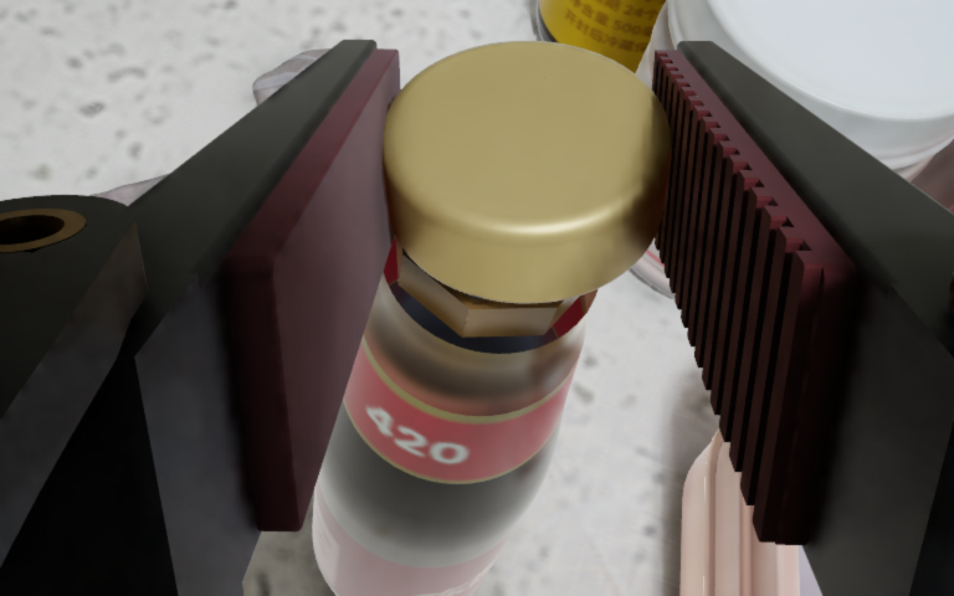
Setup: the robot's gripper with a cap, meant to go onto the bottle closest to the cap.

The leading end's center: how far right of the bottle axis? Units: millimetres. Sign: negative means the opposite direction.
+1.8
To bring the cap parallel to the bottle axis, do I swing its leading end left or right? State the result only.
Left
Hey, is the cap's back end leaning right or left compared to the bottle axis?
Left
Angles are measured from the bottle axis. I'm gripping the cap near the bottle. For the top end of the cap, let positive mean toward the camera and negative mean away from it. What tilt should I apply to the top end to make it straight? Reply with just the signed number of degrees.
9
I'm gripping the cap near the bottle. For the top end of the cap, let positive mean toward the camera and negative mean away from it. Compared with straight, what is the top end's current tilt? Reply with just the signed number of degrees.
-9
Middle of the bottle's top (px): (503, 216)
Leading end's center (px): (524, 198)
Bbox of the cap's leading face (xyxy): [388, 110, 660, 305]
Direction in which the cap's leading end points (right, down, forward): [0.02, 0.63, 0.78]
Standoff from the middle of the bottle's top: 4.8 mm
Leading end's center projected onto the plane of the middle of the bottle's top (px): (517, 219)
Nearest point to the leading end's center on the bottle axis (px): (509, 195)
